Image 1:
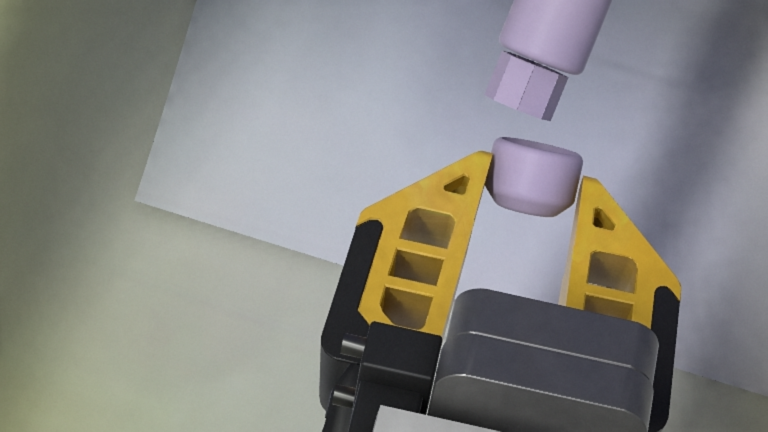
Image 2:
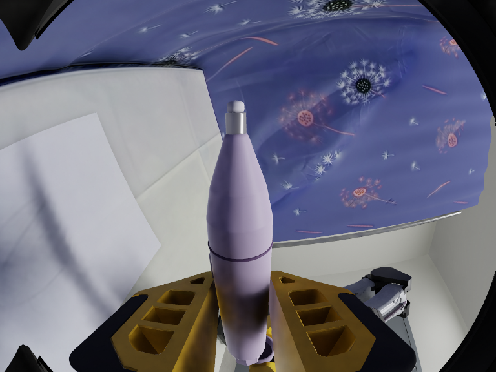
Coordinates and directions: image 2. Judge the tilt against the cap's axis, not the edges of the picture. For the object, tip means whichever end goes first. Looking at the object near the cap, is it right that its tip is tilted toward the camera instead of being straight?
Yes
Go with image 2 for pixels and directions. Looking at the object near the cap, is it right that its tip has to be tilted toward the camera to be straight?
No
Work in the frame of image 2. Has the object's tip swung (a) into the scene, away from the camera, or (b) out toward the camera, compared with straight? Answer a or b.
b
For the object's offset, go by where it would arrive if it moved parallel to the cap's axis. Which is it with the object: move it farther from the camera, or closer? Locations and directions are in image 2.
Move it farther from the camera, 7.4 mm.
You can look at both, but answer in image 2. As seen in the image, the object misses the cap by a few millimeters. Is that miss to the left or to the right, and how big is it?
To the left, 7.9 mm
